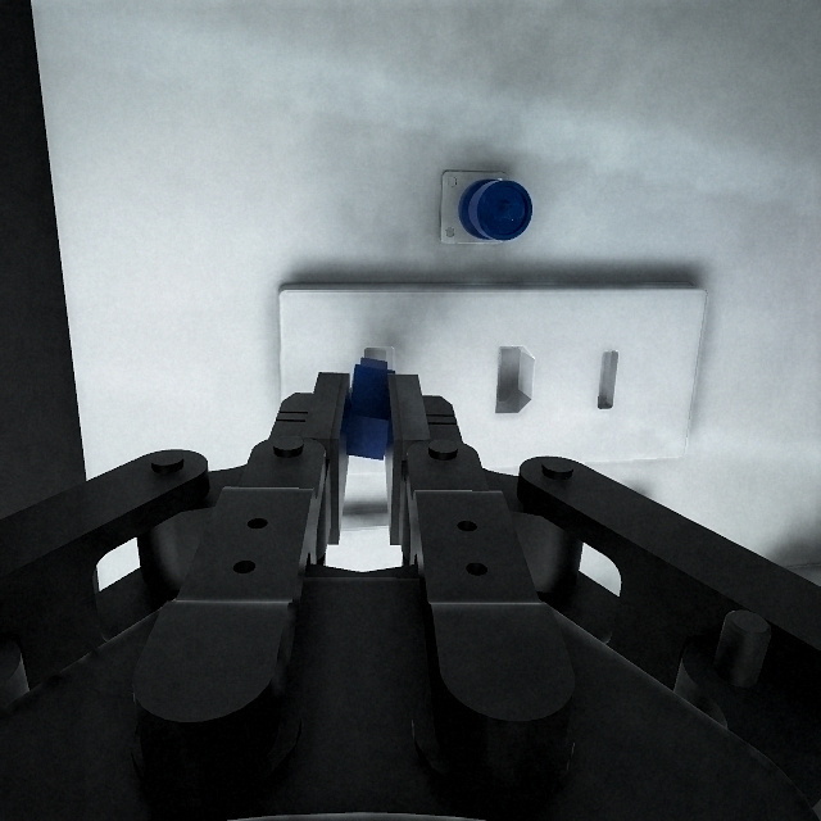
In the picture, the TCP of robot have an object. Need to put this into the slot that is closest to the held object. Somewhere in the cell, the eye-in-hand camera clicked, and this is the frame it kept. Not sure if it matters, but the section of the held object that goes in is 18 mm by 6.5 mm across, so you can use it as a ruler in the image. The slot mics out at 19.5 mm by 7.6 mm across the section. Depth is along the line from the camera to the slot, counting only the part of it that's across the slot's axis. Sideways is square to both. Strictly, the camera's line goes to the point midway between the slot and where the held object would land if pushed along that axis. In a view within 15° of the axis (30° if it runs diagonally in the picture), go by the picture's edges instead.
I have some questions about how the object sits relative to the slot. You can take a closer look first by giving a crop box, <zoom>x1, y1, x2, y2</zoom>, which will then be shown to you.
<zoom>310, 320, 450, 460</zoom>
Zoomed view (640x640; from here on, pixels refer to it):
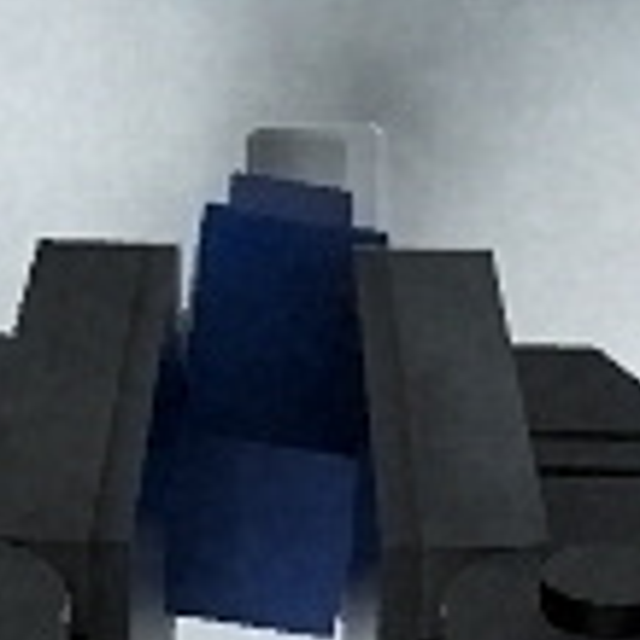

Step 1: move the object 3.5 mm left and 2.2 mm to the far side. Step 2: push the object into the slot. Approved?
No. That move goes the wrong way. Swing the object's rear end 11 degrees right, pivoting on its leading end. Turn it 9 degrees counterclockwise, as seen from its rear end. Shift the object 3.5 mm right and 2.2 mm to the far side. Then push it straight in.

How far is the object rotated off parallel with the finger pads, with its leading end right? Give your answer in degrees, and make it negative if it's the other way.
0

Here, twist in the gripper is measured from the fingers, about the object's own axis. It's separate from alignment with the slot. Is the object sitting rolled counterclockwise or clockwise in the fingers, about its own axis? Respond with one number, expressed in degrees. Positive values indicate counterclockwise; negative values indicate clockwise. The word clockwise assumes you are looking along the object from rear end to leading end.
-9
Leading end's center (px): (263, 335)
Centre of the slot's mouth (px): (313, 295)
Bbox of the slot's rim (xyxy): [245, 126, 381, 460]
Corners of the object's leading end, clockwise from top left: (232, 170), (353, 191), (293, 493), (177, 475)
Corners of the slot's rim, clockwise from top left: (247, 129), (381, 126), (376, 455), (245, 460)
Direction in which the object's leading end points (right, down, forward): [-0.04, -0.39, 0.92]
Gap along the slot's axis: 8.6 mm
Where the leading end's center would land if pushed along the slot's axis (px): (241, 295)
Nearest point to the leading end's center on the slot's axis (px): (338, 336)
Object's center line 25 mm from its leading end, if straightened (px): (341, 477)
